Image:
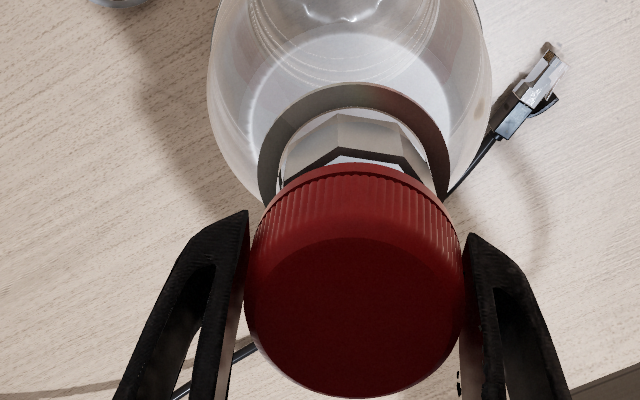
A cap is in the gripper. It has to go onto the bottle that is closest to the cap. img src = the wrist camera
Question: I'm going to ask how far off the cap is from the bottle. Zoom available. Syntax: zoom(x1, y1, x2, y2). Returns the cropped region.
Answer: zoom(180, 90, 490, 400)
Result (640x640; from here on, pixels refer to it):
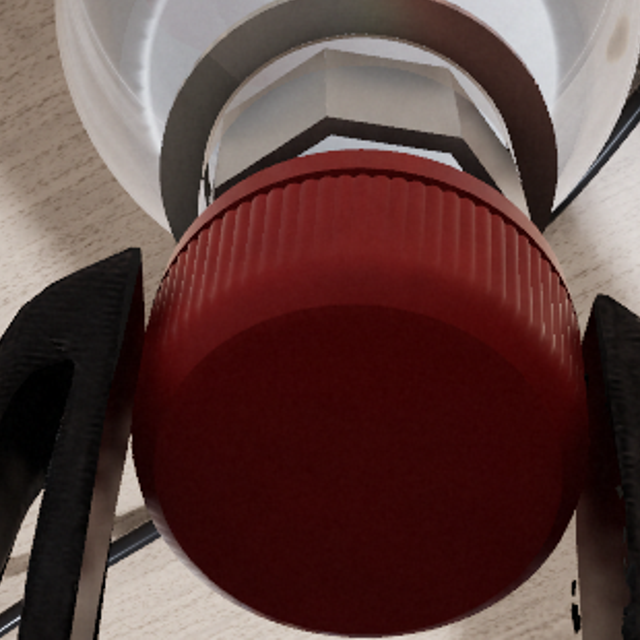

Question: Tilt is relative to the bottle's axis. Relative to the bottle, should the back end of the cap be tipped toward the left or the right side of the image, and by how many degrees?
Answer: Toward the right side, 3 degrees

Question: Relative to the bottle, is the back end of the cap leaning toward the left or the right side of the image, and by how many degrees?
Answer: Toward the left side, 3 degrees

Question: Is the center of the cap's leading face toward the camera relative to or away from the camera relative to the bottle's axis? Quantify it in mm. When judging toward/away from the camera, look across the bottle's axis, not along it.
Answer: away, 3.3 mm

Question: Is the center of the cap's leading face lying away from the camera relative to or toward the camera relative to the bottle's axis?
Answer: away

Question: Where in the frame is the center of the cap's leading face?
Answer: [363, 337]

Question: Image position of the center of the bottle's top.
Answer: [363, 271]

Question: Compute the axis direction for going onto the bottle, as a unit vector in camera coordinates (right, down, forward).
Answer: [0.01, -0.47, 0.89]

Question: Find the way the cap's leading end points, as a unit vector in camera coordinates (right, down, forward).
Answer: [0.07, -0.47, 0.88]

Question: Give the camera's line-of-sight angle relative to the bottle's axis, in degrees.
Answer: 29°

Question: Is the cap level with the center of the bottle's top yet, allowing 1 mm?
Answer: no

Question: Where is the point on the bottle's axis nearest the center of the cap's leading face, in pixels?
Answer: [365, 299]

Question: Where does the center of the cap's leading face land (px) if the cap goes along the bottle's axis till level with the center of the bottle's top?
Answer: [361, 309]

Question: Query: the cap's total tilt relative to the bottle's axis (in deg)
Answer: 3°
